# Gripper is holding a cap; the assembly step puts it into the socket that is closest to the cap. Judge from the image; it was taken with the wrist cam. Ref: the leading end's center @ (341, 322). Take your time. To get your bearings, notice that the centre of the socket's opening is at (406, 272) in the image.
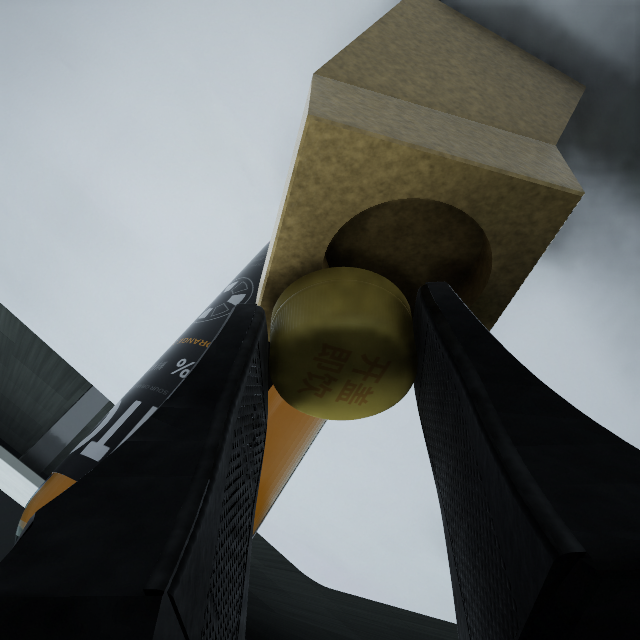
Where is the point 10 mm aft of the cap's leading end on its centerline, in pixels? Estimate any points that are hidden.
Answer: (342, 354)
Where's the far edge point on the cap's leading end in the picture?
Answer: (346, 370)
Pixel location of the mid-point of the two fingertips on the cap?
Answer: (342, 339)
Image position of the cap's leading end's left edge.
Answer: (272, 328)
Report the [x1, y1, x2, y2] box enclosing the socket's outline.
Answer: [322, 198, 492, 332]
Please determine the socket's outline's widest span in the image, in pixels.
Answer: 170 px
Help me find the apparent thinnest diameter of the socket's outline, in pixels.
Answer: 133 px
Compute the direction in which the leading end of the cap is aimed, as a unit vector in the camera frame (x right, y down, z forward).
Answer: [0.00, -0.66, 0.75]
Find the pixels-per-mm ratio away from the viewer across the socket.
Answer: 3.8
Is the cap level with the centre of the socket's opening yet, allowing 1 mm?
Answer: yes
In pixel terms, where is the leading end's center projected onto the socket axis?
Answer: (406, 275)
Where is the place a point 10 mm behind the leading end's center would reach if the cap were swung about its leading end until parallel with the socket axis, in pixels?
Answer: (340, 355)
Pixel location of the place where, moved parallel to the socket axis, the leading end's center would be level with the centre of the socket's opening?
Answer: (341, 319)
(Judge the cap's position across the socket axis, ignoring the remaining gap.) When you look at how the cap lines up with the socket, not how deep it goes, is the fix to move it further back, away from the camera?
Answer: No
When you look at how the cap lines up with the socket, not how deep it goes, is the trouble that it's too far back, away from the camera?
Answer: Yes
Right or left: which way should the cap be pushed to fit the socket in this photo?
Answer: It should be pushed to the right.
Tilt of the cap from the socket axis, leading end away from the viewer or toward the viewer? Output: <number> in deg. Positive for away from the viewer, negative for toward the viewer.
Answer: +1
